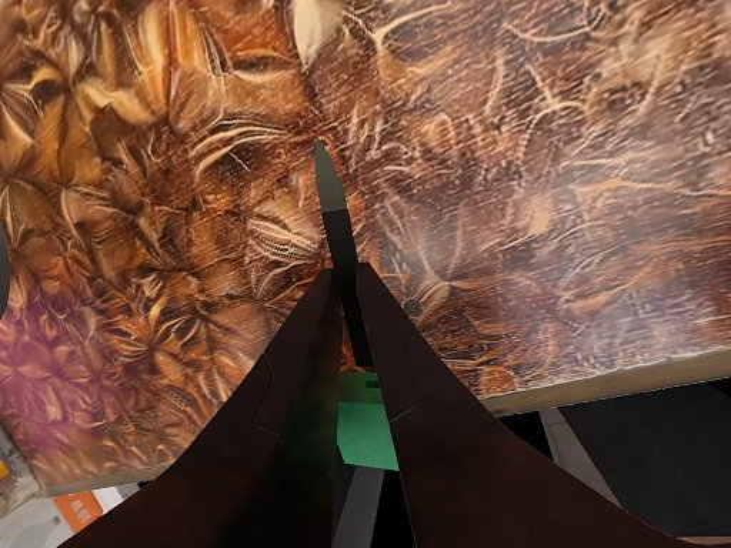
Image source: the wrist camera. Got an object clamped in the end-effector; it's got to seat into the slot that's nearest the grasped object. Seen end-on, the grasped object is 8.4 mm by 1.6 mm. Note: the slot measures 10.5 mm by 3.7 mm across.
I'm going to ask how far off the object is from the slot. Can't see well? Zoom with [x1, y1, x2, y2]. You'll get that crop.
[280, 280, 430, 430]
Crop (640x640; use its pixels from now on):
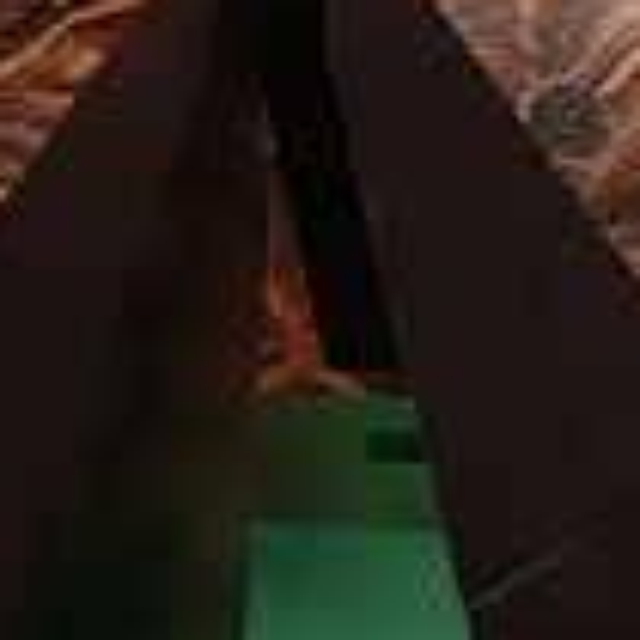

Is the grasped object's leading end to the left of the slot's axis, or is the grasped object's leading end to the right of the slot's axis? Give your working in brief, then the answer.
Leading end at (372, 367), slot at (420, 447)
Gap along the axis ≈ 10.2 mm
Pushed straight in, it lands at (393, 450)
Its miss has a component of 27.5 px to the left
Scale that way ≈ 10.64 px/mm
Offset = 27.5 / 10.64 = 2.6 mm
=> left

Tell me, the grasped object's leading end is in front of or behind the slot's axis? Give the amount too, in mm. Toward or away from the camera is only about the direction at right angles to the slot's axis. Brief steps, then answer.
Leading end at (372, 367), slot at (420, 447)
Gap along the axis ≈ 10.2 mm
Pushed straight in, it lands at (393, 450)
Its miss has a component of 3.8 px away from the viewer
Scale that way ≈ 8.17 px/mm
Offset = 3.8 / 8.17 = 0.5 mm
=> behind, 0.5 mm

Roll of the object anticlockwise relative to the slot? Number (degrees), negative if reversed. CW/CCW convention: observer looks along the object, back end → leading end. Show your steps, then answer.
Across its leading end, its midline runs from (327, 369) to (418, 365)
Matched to the slot, that would run from (328, 365) to (417, 369)
So it's rolled about 7° anticlockwise
=> 7

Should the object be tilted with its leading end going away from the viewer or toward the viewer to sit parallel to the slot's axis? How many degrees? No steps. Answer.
0°

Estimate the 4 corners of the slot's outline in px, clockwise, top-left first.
(371, 430), (478, 434), (472, 465), (362, 460)

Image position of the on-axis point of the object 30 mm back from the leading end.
(312, 78)

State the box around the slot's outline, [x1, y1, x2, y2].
[362, 430, 478, 465]

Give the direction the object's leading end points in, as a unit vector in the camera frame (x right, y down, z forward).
[0.16, 0.91, 0.38]

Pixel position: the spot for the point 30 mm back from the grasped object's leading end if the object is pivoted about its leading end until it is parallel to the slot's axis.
(301, 79)

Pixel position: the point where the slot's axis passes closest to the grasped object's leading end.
(400, 363)

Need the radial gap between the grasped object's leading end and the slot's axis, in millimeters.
2.6 mm
